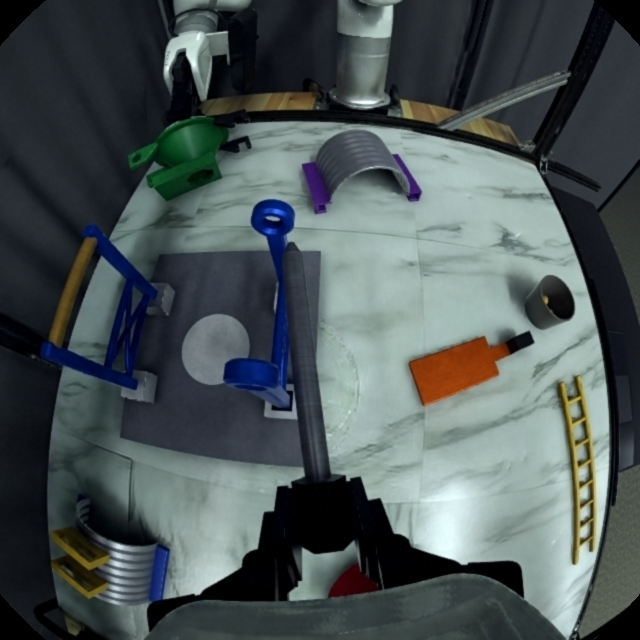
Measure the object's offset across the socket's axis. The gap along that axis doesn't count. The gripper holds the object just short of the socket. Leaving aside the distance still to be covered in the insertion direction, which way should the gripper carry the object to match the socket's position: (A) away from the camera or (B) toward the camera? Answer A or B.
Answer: A
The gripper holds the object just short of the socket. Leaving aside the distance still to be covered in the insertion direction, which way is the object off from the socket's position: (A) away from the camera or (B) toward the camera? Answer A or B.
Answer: B
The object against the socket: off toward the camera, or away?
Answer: toward the camera
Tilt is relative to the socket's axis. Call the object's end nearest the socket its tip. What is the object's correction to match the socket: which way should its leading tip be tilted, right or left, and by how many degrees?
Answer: Right, 9 degrees
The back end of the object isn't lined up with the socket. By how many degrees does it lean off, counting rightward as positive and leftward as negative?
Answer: +9°
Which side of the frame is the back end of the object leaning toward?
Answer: Right
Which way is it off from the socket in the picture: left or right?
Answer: Right
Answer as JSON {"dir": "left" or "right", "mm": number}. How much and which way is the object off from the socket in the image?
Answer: {"dir": "right", "mm": 13.1}
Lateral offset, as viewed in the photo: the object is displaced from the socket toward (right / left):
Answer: Right
